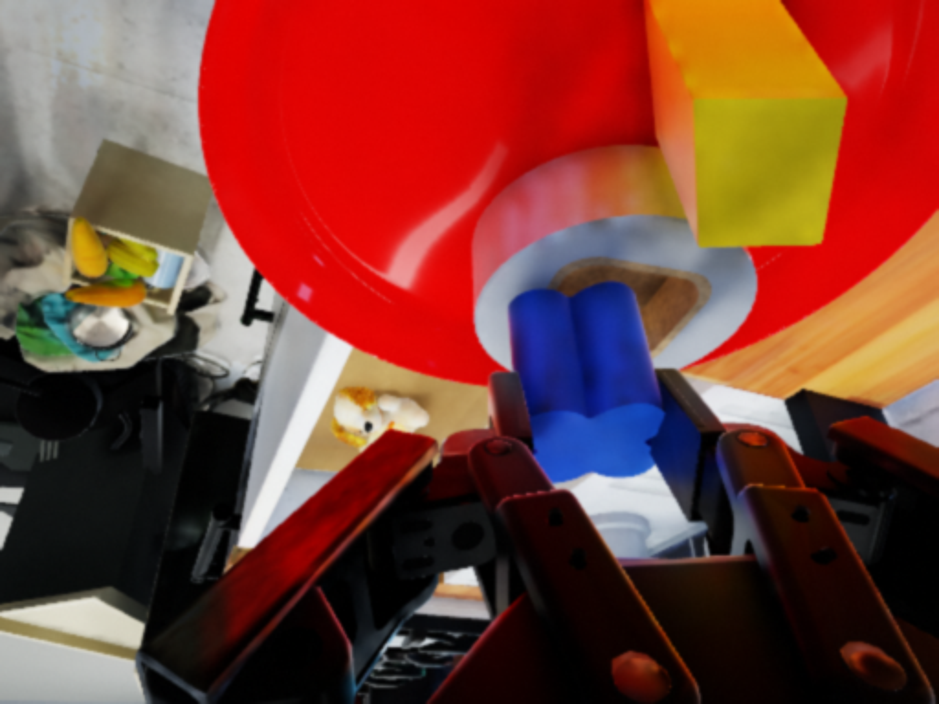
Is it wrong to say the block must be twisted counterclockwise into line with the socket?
Yes
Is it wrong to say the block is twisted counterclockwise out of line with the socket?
No
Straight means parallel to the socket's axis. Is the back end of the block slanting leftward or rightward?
It slants rightward.
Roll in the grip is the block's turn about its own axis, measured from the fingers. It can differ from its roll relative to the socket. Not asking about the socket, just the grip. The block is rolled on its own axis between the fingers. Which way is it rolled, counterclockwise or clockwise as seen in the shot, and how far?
Counterclockwise, 6°
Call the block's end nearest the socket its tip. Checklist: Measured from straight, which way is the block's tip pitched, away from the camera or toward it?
The tip is pitched 5° away from the camera.
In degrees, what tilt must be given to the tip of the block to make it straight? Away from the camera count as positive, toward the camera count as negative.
-5°
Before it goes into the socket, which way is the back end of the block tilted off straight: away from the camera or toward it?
The back end is tilted 5° toward the camera.
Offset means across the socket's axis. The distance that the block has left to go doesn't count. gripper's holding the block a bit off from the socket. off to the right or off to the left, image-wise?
to the left
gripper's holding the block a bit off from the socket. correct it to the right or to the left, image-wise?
to the right
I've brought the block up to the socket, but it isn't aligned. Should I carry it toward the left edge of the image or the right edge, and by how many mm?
The right edge, 11.9 mm
